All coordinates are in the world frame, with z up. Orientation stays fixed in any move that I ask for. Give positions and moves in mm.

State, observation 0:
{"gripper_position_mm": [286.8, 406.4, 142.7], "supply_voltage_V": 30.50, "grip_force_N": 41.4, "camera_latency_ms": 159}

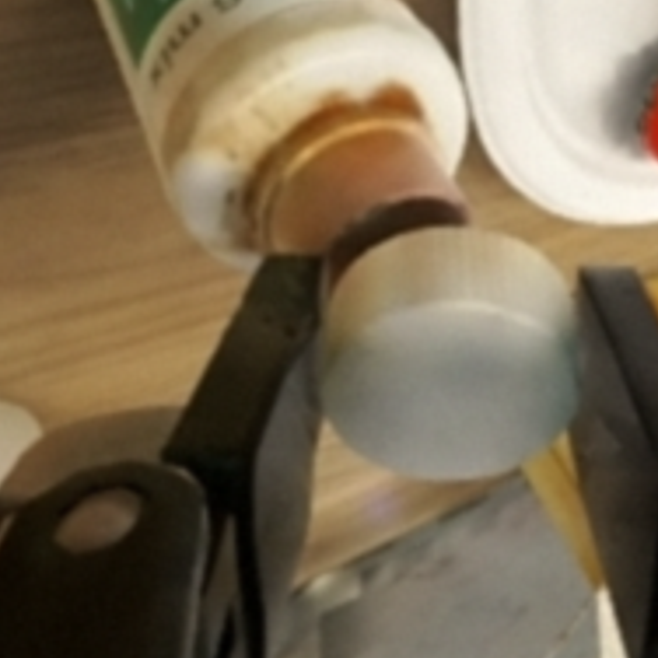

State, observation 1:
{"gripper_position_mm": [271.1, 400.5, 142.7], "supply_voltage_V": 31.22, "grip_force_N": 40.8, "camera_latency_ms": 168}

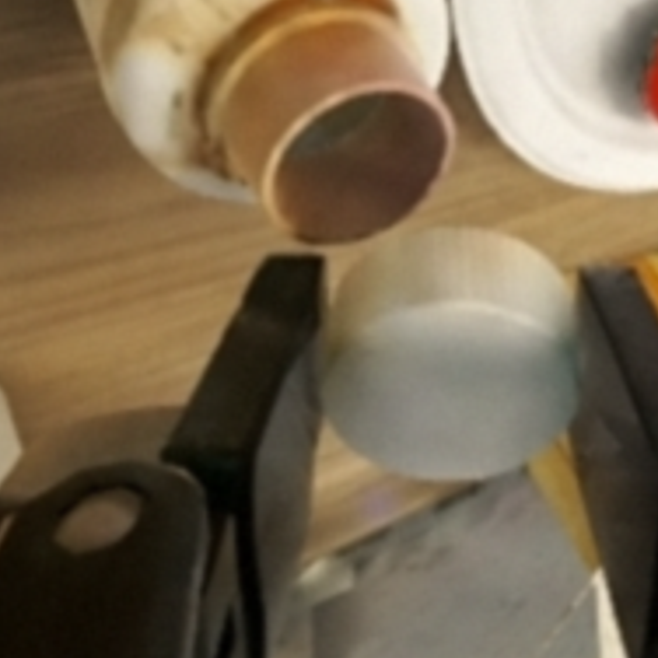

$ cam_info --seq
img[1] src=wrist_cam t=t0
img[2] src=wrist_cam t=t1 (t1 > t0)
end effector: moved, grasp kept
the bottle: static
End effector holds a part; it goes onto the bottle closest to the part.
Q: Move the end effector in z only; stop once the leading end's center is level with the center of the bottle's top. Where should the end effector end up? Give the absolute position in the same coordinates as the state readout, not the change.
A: [271.1, 400.5, 131.2]

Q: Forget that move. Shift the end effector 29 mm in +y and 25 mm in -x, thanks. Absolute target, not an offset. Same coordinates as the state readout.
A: [246.1, 429.5, 142.7]

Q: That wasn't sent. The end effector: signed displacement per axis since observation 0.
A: [-15.7, -5.9, 0.0]
